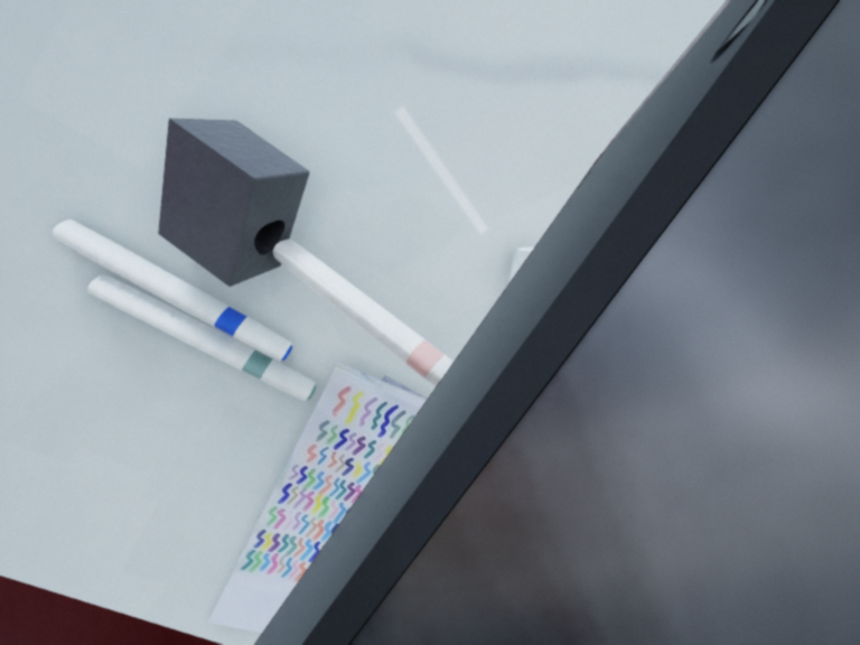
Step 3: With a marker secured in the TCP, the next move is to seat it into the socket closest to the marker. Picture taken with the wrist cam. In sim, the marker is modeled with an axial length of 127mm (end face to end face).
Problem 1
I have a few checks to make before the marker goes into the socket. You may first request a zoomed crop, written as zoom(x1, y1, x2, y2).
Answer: zoom(220, 170, 370, 320)
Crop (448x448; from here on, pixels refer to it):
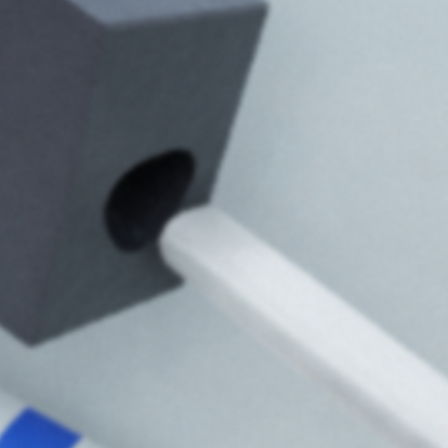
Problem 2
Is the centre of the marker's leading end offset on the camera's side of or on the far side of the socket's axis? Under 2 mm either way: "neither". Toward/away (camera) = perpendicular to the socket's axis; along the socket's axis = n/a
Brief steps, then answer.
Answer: Leading end at x=185, y=233, socket at x=149, y=199
Gap along the axis ≈ 1.2 mm
Pushed straight in, it lands at x=179, y=229
Its miss has a component of 41.9 px away from the camera
Scale that way ≈ 3.26 px/mm
Offset = 41.9 / 3.26 = 12.9 mm
Answer: Far side
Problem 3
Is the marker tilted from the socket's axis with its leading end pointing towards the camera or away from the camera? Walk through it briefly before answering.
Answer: If it were straight, the marker would be seen about 63° from end-on
It's seen about 56° from end-on
Its rear end leans 63 - 56 = 7° towards the camera, so its leading end points away from the camera
Answer: Away
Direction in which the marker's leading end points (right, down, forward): [-0.78, -0.59, 0.20]
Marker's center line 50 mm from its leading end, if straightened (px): x=426, y=407
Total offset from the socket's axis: 12.9 mm
